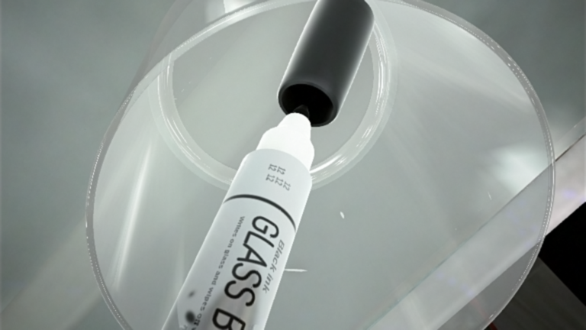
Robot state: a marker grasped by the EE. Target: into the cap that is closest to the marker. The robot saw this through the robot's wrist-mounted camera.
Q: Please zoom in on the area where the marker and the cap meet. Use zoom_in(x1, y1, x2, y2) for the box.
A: zoom_in(240, 30, 400, 190)
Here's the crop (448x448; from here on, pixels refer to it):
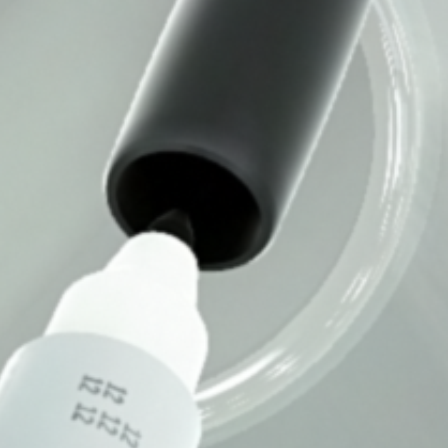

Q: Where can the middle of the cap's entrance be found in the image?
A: x=187, y=209

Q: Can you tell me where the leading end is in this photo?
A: x=179, y=215

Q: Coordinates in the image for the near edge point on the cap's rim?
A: x=209, y=159

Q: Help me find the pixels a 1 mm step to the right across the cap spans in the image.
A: 11.3

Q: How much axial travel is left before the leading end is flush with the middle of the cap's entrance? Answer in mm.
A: 2.8 mm

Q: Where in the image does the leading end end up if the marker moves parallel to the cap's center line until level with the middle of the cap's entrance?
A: x=188, y=194

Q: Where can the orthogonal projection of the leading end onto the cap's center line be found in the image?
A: x=179, y=230

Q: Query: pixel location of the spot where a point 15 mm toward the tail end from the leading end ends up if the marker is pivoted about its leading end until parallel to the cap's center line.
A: x=125, y=341

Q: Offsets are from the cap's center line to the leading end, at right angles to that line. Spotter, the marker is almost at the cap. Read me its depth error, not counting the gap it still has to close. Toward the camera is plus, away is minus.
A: +1.8 mm

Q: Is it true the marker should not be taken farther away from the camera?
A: No

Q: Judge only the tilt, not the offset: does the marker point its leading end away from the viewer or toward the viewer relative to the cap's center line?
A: Away

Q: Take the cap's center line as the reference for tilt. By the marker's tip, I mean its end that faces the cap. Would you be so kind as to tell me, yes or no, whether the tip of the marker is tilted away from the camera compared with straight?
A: Yes
